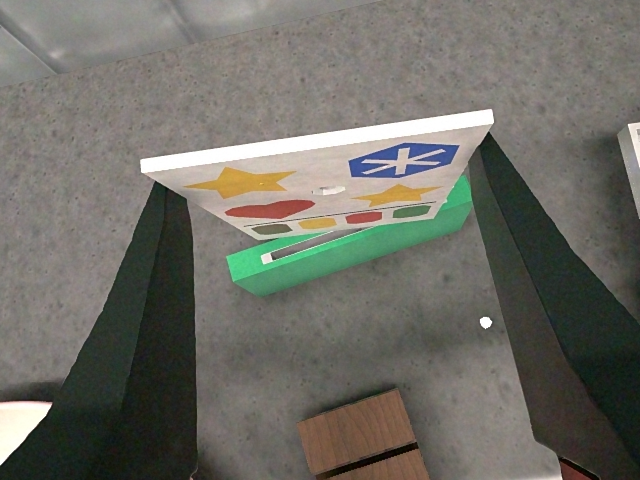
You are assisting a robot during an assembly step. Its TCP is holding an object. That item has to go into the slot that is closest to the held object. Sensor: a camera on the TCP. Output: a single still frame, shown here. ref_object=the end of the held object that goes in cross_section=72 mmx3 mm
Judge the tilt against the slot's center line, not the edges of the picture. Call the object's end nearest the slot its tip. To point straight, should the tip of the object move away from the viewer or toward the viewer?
toward
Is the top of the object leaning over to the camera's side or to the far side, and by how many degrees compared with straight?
To the camera's side, 7 degrees.
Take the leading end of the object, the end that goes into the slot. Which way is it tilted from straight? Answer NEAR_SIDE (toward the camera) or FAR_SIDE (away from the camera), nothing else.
FAR_SIDE
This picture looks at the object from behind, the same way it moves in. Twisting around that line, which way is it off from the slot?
Clockwise.
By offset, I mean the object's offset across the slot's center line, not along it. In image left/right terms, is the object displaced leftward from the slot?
Yes
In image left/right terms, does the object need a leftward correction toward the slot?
No
